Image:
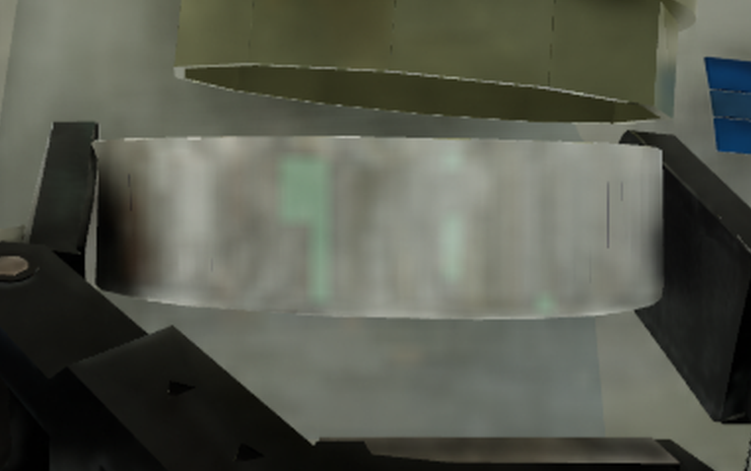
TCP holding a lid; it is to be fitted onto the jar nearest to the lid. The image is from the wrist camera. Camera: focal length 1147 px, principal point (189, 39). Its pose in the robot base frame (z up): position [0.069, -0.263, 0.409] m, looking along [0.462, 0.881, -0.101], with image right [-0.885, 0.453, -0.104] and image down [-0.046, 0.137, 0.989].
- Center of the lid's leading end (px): (364, 146)
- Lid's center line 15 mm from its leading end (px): (364, 258)
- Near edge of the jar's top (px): (416, 78)
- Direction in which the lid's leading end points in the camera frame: [0.02, -0.99, 0.12]
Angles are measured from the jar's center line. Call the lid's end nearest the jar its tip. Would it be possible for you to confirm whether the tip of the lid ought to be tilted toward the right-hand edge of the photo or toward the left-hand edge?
It ought to be tilted toward the right-hand edge.
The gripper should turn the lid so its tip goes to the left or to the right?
So the tip goes to the right.
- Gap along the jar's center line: 7 mm
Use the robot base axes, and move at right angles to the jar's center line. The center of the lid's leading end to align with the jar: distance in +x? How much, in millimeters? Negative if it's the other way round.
-4
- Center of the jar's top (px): (409, 99)
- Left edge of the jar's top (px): (172, 77)
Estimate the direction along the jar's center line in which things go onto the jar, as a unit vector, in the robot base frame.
[0.00, 0.00, -1.00]
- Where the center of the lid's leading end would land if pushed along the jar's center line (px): (369, 93)
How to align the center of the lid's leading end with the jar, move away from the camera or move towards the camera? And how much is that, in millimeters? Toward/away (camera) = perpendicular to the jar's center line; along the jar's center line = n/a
Hard to tell from this view: somewhere between 6 mm towards and 11 mm away. I'd look again from closer, or from another side.
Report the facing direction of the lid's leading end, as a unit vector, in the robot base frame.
[0.09, -0.02, -1.00]
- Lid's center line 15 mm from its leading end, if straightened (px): (354, 257)
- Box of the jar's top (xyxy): [173, 67, 670, 124]
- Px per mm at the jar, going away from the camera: 0.5
